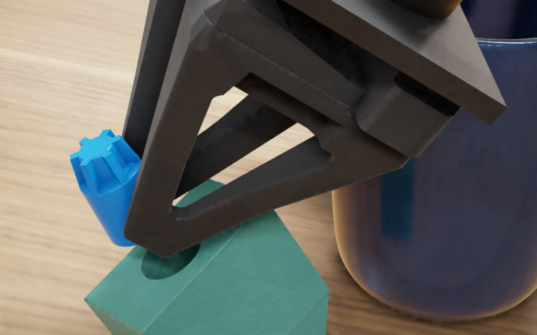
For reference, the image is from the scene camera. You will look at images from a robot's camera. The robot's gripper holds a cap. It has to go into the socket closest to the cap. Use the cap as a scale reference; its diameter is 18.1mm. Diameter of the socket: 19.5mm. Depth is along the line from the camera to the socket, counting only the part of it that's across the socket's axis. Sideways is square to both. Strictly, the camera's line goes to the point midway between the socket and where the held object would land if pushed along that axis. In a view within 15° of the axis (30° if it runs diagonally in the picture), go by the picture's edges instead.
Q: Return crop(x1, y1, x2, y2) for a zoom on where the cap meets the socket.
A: crop(30, 105, 260, 335)
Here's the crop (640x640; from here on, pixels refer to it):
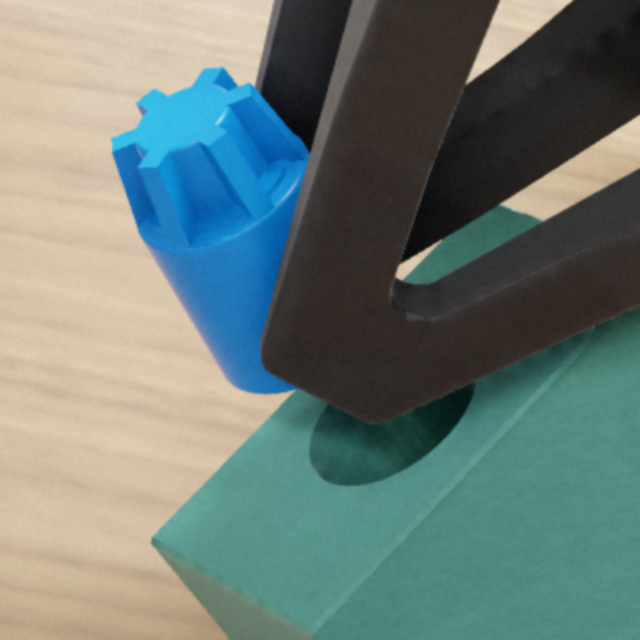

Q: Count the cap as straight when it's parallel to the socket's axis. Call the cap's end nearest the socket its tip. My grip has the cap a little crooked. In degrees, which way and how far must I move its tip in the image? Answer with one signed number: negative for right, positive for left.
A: -7°

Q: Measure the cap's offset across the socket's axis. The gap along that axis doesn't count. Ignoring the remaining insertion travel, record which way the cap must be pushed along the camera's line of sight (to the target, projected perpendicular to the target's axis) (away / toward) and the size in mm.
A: Toward, 1 mm

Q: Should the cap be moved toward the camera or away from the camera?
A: toward the camera
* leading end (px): (304, 334)
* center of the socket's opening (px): (392, 412)
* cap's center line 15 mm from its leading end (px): (240, 222)
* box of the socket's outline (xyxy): [309, 341, 476, 485]
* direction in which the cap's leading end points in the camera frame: [0.37, 0.75, 0.55]
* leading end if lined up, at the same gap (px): (326, 326)
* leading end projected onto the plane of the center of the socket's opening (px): (370, 420)
